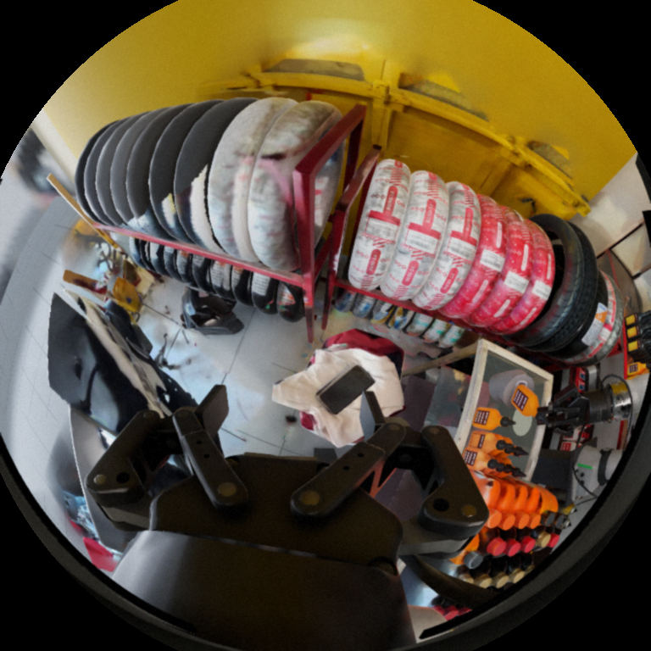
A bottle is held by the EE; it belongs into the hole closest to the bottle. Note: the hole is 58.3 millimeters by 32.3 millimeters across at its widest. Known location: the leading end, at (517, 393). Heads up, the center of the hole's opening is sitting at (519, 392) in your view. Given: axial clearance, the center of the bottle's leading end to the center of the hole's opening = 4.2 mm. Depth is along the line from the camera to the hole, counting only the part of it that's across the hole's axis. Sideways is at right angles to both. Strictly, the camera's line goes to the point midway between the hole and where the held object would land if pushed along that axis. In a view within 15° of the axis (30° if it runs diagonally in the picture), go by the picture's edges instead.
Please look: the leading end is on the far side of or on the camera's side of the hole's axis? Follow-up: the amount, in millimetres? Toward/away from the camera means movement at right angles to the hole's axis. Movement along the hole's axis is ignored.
Unclear from this view: somewhere between 13.0 mm to the camera's side and 3.0 mm to the far side. I'd look again from closer, or from another side.

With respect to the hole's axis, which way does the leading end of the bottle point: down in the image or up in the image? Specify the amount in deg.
Down, 4°

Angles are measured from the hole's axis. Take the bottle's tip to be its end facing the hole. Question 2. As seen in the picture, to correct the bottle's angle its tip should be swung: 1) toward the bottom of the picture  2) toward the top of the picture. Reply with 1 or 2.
2

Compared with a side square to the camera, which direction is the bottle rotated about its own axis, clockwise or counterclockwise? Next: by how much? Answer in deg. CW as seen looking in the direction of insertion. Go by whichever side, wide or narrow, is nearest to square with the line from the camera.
Counterclockwise, 24°

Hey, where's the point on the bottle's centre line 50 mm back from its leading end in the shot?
(526, 402)

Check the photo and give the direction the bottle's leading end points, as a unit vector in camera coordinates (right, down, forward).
[0.20, -0.19, 0.96]

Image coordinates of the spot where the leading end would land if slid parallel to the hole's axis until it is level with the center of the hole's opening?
(517, 393)

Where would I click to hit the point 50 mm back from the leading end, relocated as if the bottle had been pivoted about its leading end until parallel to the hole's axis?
(525, 402)
